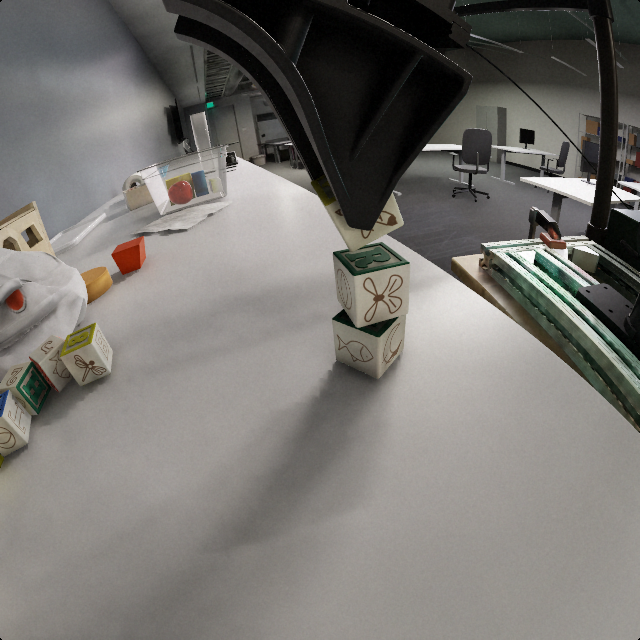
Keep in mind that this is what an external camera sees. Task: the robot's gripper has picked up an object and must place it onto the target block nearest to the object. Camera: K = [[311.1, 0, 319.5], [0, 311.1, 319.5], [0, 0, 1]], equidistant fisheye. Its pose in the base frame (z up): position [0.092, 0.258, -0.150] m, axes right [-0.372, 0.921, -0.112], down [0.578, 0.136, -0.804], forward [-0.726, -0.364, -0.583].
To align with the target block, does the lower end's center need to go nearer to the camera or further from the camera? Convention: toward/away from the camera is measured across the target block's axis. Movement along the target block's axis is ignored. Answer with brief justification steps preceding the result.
Lower end at x=367, y=224, target block at x=369, y=256
Gap along the axis ≈ 11.8 mm
Pushed straight on, it lands at x=368, y=245
Its miss has a component of 10.6 px further from the camera
Scale that way ≈ 0.78 px/mm
Offset = 10.6 / 0.78 = 13.6 mm
=> Nearer
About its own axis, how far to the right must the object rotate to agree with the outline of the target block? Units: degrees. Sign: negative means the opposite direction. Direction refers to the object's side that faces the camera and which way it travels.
6
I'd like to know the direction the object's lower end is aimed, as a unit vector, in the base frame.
[-0.38, 0.21, -0.90]
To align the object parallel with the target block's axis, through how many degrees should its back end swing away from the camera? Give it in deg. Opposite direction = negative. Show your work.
Lower end at x=367, y=224
10 mm back along its center line: x=360, y=209
If it were straight, that would be at x=366, y=206
The difference has a component of 1.7 px nearer to the camera
At about 0.54 px/mm, that's 1.7 / 0.54 = 3.1 mm
Its back end leans asin(3.1 / 10) = 18° that way, so its lower end points further from the camera
=> 18
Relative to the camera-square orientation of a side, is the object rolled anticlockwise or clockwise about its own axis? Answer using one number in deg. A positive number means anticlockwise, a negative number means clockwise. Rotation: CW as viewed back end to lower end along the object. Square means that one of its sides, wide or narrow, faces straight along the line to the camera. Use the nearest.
7
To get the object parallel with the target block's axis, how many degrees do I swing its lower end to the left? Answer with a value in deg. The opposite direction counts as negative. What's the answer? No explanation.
17
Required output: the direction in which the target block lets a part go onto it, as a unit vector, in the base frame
[0.00, 0.00, -1.00]
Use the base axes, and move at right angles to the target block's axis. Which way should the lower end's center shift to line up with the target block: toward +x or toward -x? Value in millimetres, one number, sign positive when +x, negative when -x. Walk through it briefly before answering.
Move to the right ≈ 0.4 mm, along [-0.26, 0.97, 0.00]
Move further from the camera ≈ -13.6 mm, along [-0.97, -0.26, 0.00]
x: 0.4 × -0.26 + -13.6 × -0.97 = 13.1 mm
=> 13.1
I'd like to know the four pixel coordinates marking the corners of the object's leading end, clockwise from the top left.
x=334, y=224, x=381, y=199, x=405, y=225, x=351, y=254
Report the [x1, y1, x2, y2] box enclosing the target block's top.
[331, 240, 411, 275]
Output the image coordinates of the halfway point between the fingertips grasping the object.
x=345, y=215
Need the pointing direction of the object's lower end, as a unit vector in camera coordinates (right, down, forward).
[0.43, 0.53, 0.73]
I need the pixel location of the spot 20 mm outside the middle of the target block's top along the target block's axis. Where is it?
x=368, y=217
